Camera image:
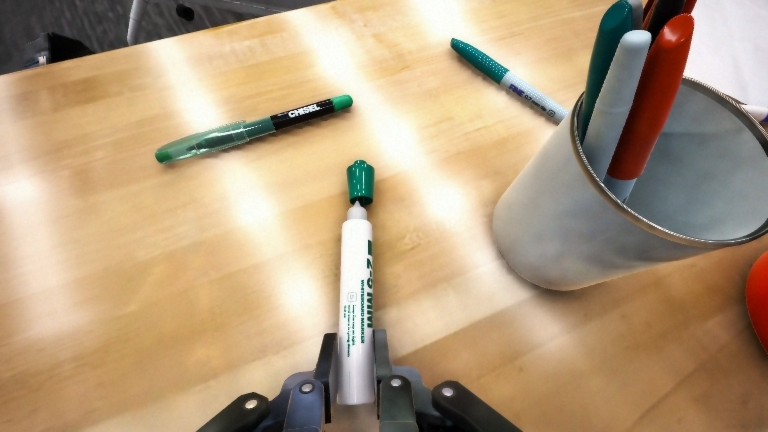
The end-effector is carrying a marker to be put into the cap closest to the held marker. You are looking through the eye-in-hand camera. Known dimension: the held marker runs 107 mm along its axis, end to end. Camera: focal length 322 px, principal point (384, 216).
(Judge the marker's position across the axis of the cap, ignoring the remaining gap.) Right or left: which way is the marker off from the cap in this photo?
It's off to the left.
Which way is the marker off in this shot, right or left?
It's off to the left.
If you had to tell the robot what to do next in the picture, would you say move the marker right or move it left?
I'd say move it right.
